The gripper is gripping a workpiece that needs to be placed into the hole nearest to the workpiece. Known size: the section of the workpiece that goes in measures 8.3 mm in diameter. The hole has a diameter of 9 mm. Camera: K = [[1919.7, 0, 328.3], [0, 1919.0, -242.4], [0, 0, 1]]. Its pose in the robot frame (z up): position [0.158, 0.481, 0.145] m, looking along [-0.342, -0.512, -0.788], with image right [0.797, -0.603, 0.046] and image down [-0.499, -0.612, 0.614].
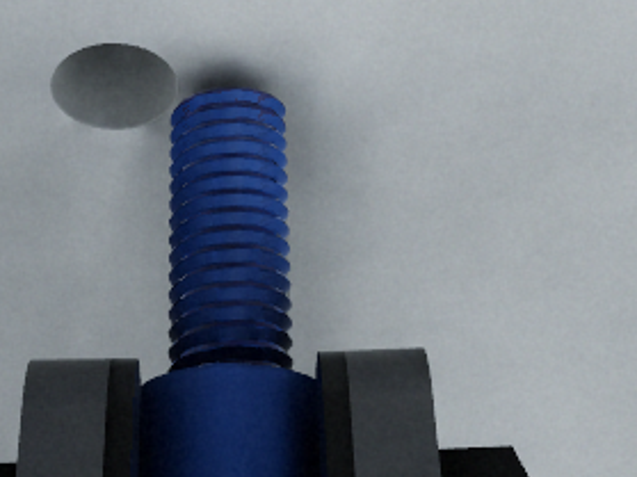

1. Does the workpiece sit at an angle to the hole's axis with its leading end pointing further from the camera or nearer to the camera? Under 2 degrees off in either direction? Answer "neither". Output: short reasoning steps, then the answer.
If it were straight, the workpiece would be seen about 48° from end-on
It's seen about 64° from end-on
Its back end leans 64 - 48 = 16° further from the camera, so its leading end points nearer to the camera
So: Nearer
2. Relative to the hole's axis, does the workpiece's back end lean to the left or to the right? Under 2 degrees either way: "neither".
neither
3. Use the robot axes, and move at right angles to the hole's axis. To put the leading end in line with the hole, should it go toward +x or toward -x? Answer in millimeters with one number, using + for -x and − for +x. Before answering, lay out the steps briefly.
Move to the right ≈ -8.2 mm, along [0.75, -0.66, 0.00]
Move further from the camera ≈ 0.5 mm, along [-0.66, -0.75, 0.00]
x: -8.2 × 0.75 + 0.5 × -0.66 = -6.5 mm
So: 6.5
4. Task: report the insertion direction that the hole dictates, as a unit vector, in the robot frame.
[0.00, 0.00, -1.00]
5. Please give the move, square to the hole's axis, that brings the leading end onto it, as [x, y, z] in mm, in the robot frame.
[-6.5, 5.0, 0.0]
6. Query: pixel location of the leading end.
(228, 109)
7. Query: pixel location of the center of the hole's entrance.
(114, 88)
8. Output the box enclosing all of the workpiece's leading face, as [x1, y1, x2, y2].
[170, 83, 285, 134]
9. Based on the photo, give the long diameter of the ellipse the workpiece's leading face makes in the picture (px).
115
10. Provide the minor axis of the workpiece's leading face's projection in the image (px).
51
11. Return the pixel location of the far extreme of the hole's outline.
(114, 130)
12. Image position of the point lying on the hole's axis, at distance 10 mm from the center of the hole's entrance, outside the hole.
(107, 197)
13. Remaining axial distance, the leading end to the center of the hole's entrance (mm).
2.3 mm
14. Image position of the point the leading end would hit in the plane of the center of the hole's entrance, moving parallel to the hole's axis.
(227, 85)
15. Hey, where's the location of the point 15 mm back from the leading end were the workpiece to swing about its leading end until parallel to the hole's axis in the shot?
(229, 282)
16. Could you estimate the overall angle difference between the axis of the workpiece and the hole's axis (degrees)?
16
